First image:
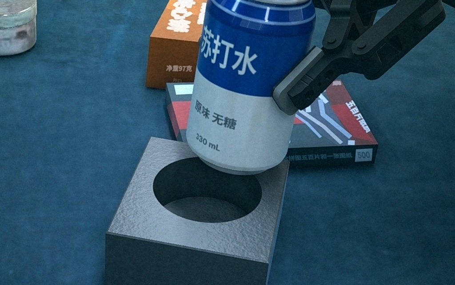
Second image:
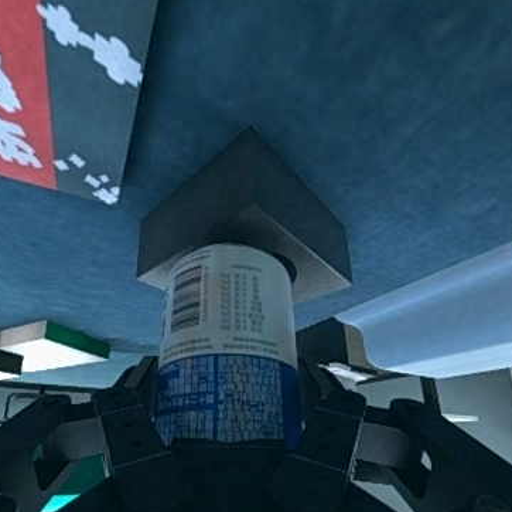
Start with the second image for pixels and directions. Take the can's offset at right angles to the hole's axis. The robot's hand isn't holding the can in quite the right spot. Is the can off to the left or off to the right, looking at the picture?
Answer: It's off to the left.

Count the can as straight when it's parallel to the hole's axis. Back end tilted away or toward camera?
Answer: toward

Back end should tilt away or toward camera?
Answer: away

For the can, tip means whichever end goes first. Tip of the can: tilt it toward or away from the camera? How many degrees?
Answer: Toward, 6°

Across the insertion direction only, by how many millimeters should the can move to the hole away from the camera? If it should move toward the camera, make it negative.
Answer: +26 mm

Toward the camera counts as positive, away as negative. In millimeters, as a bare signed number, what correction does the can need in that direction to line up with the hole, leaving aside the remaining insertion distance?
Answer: -26
